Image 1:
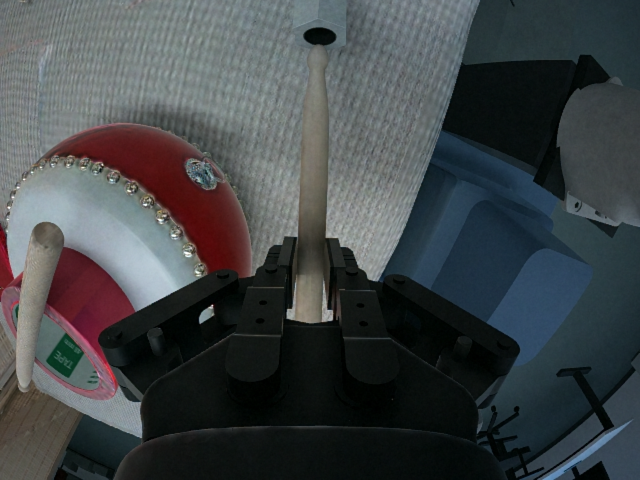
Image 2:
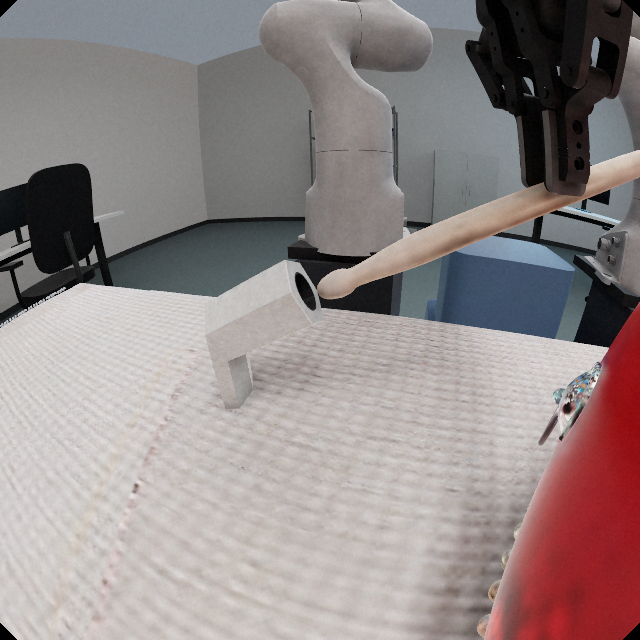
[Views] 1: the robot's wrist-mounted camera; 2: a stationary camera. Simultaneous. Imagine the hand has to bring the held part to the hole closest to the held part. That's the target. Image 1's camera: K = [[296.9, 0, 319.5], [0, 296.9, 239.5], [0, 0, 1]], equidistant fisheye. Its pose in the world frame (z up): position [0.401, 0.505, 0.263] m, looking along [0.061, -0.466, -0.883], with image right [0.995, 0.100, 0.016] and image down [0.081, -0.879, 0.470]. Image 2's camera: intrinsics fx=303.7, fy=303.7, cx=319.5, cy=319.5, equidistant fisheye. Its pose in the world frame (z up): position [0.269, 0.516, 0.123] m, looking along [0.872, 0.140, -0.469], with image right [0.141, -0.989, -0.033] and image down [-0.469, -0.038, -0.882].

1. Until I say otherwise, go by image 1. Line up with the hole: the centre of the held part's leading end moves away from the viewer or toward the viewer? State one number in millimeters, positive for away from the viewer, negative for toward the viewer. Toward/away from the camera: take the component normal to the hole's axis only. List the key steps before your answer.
Image 1: leading end at [318, 45], hole at [319, 36]
Image 2: leading end at [318, 292], hole at [305, 291]
Let g be the gap along the axis, d the offset away from image 1's camera, and s the offset to the right in image 1
s ≈ -0.3 mm
In image 1 it looks 6.1 mm out along the axis: 0.79 g + 0.61 d = 6.1
In image 2 it looks 3.2 mm across the axis (down is positive): 0.96 d - 0.29 s = 3.2
Solving: g = 5.2 mm, d = 3.2 mm
Answer: -3.2
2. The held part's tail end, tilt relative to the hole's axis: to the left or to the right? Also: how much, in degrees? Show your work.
Leading end at [318, 45]
50 mm back along its center line: [315, 116]
If it were straight, that would be at [314, 115]
The difference has a component of 1.4 px to the right
At about 1.75 px/mm, that's 1.4 / 1.75 = 0.8 mm
Its tail end leans asin(0.8 / 50) = 1° that way, so its leading end points to the left
Answer: 1 deg right
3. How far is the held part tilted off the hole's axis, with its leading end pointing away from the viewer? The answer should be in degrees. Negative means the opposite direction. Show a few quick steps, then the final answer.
If it were straight, the held part would be seen about 54° from end-on
It's seen about 55° from end-on
Its tail end leans 55 - 54 = 1° away from the viewer, so its leading end points toward the viewer
Answer: -1
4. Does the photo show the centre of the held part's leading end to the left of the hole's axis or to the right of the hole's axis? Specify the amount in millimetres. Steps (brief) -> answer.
Leading end at [318, 45], hole at [319, 36]
Gap along the axis ≈ 5.2 mm
Pushed straight in, it lands at [319, 39]
Its miss has a component of 0.4 px to the left
Scale that way ≈ 1.6 px/mm
Offset = 0.4 / 1.6 = 0.2 mm
Answer: 0.2 mm left
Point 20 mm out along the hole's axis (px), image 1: [318, 61]
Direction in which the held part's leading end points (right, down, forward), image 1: [0.03, -1.00, -0.05]
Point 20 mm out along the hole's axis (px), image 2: [343, 273]
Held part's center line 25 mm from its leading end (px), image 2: [366, 271]
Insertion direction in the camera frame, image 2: [-0.87, 0.38, 0.31]
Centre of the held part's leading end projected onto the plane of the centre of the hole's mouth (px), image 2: [309, 297]
